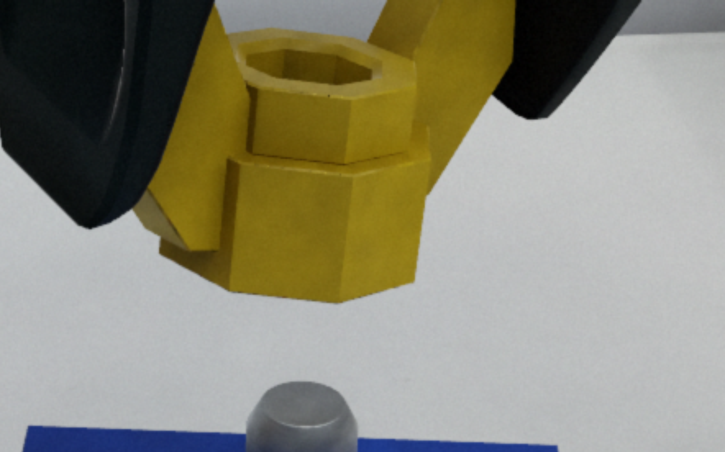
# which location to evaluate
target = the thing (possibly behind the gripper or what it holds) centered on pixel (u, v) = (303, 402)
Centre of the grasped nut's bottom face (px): (289, 252)
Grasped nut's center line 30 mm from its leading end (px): (311, 38)
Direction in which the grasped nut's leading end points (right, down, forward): [-0.13, 0.90, 0.43]
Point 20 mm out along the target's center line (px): (309, 280)
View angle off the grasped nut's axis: 68°
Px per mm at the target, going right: 7.1
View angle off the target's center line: 57°
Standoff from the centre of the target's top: 23 mm
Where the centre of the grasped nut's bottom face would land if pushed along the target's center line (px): (283, 396)

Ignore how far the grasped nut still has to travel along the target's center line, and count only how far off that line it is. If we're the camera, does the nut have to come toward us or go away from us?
toward us

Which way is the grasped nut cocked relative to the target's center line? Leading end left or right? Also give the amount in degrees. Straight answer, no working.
Left, 3°

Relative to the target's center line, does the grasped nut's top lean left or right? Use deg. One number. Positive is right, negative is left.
3

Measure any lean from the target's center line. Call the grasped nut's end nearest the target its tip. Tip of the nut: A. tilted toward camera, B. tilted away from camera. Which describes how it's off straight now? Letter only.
A

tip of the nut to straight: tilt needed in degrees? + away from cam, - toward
+7°
